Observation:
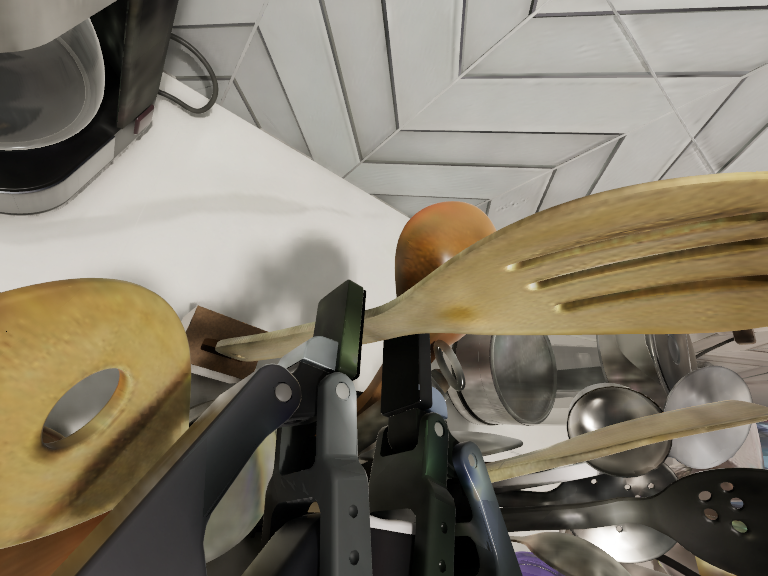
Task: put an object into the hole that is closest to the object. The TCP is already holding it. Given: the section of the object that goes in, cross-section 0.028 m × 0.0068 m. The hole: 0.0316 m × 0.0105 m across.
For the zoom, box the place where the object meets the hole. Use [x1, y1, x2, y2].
[180, 260, 320, 400]
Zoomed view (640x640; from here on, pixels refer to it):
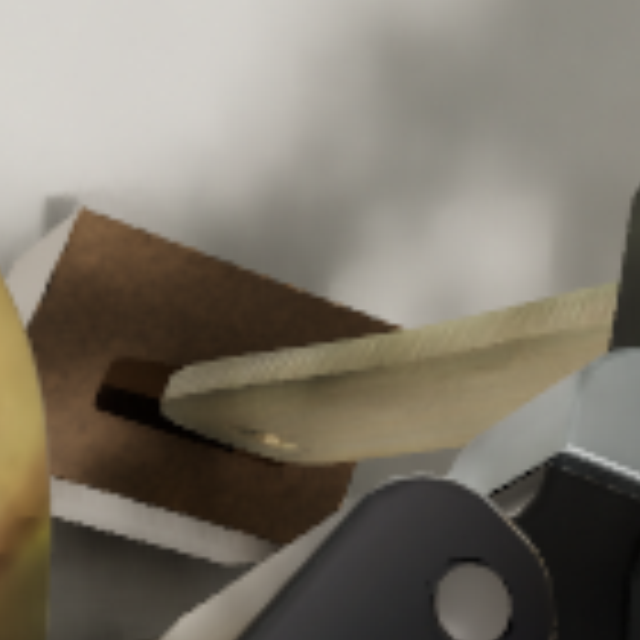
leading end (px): (220,423)
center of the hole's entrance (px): (202,409)
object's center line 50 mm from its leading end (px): (343,396)
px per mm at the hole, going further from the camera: 6.5
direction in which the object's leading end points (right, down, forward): [-0.66, 0.20, 0.73]
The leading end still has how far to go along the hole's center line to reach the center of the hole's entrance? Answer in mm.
Unclear from this far: about 0 to 17 mm. A closer look would help.
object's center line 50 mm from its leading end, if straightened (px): (321,392)
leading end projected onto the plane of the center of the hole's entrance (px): (220,423)
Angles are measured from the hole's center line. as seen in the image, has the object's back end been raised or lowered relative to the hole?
it's been lowered.
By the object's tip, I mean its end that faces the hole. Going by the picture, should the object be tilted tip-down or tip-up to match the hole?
tip-down
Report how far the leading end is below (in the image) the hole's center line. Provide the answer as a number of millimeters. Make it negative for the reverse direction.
3
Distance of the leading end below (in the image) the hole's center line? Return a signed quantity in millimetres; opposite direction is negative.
3
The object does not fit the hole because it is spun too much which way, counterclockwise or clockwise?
clockwise
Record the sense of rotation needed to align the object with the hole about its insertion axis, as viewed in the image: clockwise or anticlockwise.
anticlockwise
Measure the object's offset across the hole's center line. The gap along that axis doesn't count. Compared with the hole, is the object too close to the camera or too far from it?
Too far
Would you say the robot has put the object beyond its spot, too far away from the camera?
Yes
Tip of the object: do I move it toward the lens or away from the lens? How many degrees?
Away from the lens, 3°
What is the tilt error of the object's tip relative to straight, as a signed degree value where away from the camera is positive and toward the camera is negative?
-3°
